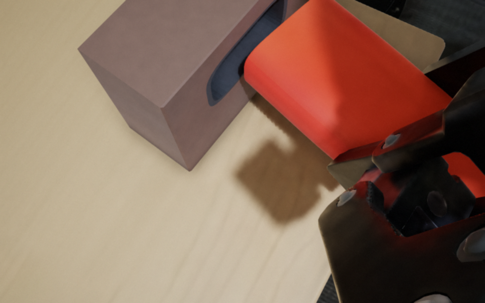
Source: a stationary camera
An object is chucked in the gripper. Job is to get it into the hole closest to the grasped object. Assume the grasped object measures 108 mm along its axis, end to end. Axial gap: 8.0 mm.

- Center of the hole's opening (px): [248, 49]
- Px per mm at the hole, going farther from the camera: 0.9
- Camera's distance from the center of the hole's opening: 16.8 cm
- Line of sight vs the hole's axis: 71°
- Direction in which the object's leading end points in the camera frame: [-0.69, -0.67, 0.26]
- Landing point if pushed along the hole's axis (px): [265, 25]
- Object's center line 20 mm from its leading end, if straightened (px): [331, 65]
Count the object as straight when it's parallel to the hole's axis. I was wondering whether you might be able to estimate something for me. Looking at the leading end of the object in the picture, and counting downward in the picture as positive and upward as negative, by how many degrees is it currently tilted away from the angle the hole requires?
-8°
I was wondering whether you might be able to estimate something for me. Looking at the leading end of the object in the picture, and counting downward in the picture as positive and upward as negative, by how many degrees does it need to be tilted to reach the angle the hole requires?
+8°
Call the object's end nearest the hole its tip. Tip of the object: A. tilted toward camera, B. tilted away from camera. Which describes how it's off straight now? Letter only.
B
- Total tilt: 9°
